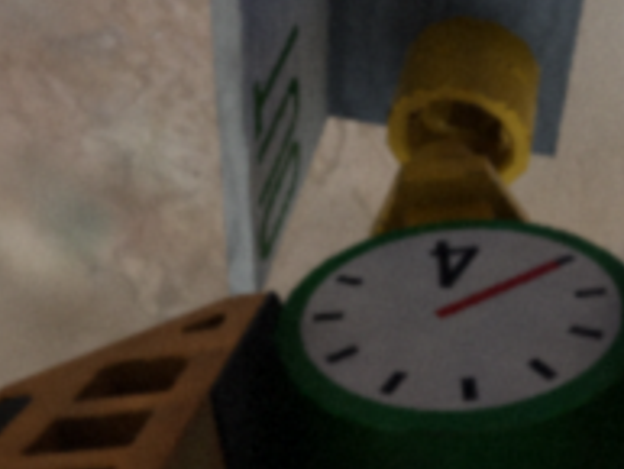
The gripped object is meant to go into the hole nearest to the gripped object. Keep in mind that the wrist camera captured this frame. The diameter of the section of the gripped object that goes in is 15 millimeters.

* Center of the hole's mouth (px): [457, 143]
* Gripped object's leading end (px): [443, 173]
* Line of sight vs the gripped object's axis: 23°
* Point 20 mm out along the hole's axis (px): [441, 222]
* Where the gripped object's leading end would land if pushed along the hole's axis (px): [449, 144]
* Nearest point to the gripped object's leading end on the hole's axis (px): [451, 173]
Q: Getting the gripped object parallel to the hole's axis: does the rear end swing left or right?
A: Left
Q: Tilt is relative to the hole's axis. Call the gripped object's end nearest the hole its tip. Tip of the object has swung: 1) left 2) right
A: 1
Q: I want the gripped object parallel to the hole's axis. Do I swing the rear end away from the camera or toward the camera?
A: Away
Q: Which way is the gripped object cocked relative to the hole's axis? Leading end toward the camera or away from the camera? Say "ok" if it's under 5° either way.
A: Away
